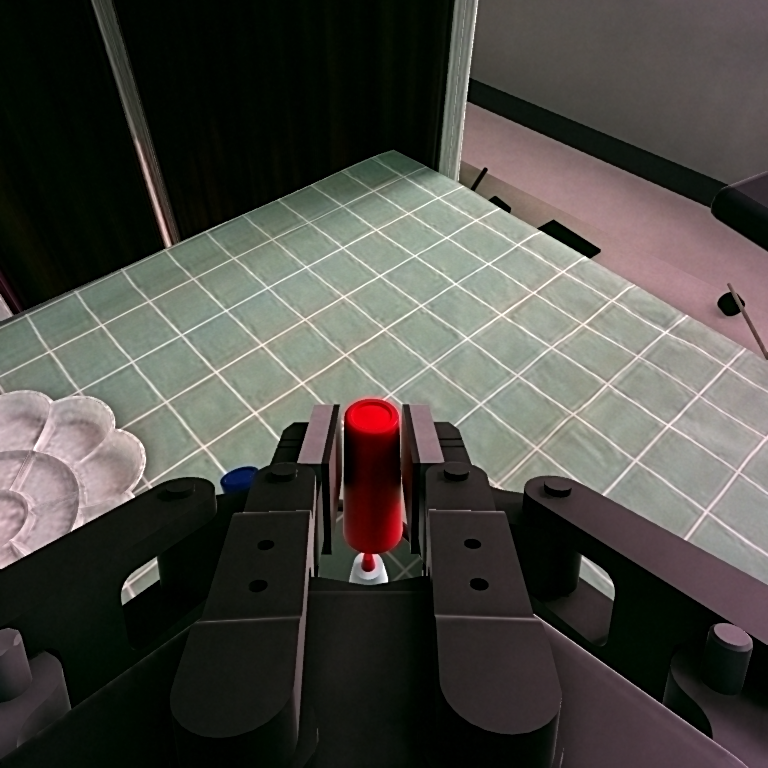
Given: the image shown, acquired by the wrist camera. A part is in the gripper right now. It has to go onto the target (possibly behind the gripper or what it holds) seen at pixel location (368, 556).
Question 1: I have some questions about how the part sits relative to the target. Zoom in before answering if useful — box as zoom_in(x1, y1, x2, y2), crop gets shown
zoom_in(280, 430, 440, 590)
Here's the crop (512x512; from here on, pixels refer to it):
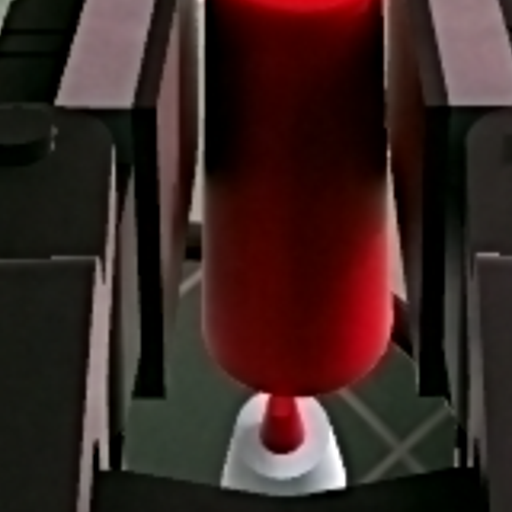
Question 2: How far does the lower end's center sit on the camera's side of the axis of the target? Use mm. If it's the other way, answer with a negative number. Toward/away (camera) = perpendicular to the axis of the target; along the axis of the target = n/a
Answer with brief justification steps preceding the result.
Lower end at (296,318), target at (281,403)
Gap along the axis ≈ 26.9 mm
Pushed straight on, it lands at (298,441)
Its miss has a component of 38.2 px toward the camera
Scale that way ≈ 9.41 px/mm
Offset = 38.2 / 9.41 = 4.1 mm
So: +4.1
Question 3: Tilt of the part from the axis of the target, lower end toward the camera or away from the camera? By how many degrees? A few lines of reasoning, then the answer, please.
If it were straight, the part would be seen about 27° from end-on
It's seen about 38° from end-on
Its tail end leans 38 - 27 = 11° away from the camera, so its lower end points toward the camera
So: 11° toward
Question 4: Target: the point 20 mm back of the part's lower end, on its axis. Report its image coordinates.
(295,168)
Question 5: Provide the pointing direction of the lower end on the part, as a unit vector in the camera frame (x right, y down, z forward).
[-0.01, 0.78, 0.63]
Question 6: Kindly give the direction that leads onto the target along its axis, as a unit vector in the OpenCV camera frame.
[-0.01, 0.65, 0.76]
